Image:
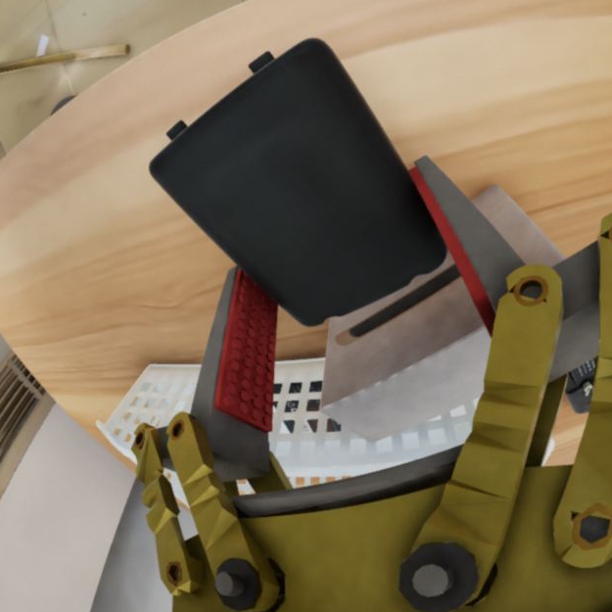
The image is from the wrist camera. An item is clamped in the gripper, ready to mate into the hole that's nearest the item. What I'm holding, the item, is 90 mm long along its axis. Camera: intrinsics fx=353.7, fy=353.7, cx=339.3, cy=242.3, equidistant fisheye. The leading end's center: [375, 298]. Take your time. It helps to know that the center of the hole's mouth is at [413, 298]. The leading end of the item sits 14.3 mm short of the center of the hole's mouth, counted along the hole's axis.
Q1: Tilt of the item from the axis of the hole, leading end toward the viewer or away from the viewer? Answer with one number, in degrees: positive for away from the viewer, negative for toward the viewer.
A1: 11
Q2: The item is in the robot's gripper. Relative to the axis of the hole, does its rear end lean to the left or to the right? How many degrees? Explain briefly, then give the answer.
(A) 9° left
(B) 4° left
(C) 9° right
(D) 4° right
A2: Leading end at [375, 298]
50 mm back along its center line: [295, 200]
If it were straight, that would be at [281, 202]
The difference has a component of 12.2 px to the right
At about 3.18 px/mm, that's 12.2 / 3.18 = 3.8 mm
Its rear end leans asin(3.8 / 50) = 4° that way, so its leading end points to the left
Answer: D
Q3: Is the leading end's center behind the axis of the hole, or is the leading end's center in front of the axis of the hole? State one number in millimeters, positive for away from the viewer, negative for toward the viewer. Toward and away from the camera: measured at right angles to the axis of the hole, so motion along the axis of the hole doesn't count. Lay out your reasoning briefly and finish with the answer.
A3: Leading end at [375, 298], hole at [413, 298]
Gap along the axis ≈ 14.3 mm
Pushed straight in, it lands at [397, 320]
Its miss has a component of 4.7 px toward the viewer
Scale that way ≈ 1.42 px/mm
Offset = 4.7 / 1.42 = 3.3 mm
Answer: -3.3
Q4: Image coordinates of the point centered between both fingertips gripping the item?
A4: [335, 232]
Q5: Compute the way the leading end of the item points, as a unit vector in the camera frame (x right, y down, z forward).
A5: [0.54, 0.67, 0.51]
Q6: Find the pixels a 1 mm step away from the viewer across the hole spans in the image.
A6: 1.4
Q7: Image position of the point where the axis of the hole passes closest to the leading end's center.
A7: [393, 275]
